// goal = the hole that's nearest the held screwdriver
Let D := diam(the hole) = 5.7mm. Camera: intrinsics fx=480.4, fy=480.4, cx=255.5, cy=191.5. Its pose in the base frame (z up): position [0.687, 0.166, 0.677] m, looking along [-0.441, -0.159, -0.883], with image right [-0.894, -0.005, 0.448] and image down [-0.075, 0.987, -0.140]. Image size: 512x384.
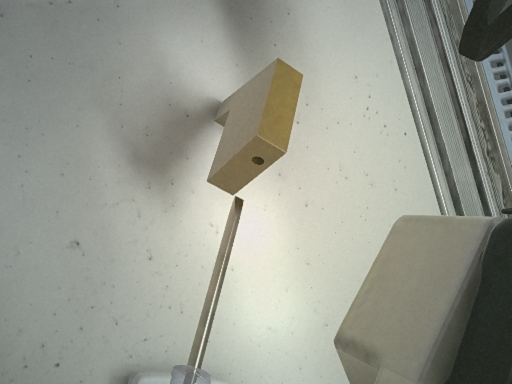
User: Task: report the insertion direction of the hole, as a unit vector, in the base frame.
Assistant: [-0.37, -0.88, -0.31]

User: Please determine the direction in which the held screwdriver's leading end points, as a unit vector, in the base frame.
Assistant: [-0.37, -0.88, -0.31]

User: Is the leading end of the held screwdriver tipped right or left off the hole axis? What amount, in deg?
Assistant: 0.1° left

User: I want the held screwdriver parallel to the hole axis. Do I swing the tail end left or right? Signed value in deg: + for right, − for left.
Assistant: -0.1

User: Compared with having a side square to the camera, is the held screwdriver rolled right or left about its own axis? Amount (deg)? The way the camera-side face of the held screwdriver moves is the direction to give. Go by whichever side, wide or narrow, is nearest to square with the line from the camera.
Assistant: Can't tell exactly from this view: probably between 8.0° right and 42.0° right. A closer look or another angle would help.

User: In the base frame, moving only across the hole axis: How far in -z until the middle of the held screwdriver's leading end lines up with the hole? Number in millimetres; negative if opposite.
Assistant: -3.2

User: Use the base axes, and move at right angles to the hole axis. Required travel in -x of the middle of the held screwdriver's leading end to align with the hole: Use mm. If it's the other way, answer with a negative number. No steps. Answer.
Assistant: 2.7

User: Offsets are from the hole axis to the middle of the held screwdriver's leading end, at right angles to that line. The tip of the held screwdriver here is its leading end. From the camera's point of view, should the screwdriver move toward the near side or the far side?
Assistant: Toward the near side.

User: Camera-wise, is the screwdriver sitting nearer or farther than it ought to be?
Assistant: farther

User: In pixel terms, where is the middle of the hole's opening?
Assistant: x=257, y=160

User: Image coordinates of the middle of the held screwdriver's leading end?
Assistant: x=239, y=198

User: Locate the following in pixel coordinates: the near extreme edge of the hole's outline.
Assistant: x=259, y=156

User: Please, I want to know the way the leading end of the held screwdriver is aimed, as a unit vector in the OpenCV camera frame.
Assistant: [0.20, -0.80, 0.57]

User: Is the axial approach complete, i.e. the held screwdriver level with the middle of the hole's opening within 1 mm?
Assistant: No

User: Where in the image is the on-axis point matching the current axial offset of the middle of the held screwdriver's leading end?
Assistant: x=248, y=197

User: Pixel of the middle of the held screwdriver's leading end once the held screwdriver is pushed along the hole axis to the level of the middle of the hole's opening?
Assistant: x=249, y=161
